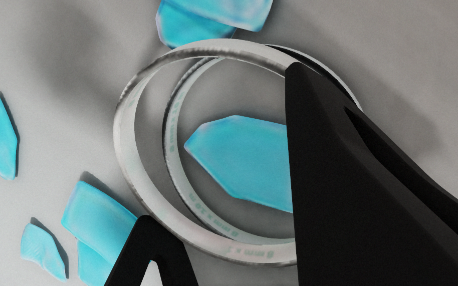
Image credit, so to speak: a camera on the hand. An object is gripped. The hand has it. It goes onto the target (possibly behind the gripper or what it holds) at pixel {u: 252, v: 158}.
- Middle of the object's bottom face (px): [234, 162]
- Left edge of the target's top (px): [160, 145]
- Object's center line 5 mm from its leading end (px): [229, 171]
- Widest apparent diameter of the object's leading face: 248 px
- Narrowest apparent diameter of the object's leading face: 195 px
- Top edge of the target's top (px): [253, 43]
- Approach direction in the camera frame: [0.37, -0.25, 0.90]
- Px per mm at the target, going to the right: 2.6
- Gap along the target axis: 11 mm
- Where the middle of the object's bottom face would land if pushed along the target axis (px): [246, 152]
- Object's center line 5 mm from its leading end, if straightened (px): [228, 168]

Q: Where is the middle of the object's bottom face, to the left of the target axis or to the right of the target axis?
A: Left

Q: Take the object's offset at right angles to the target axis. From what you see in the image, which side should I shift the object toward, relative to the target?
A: The right

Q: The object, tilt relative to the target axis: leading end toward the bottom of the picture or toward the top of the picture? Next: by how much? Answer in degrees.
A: 14 degrees up

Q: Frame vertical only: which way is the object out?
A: Toward the top

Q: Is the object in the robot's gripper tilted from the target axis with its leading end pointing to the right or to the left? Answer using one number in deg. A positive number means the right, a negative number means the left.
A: -4
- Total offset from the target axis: 3 mm
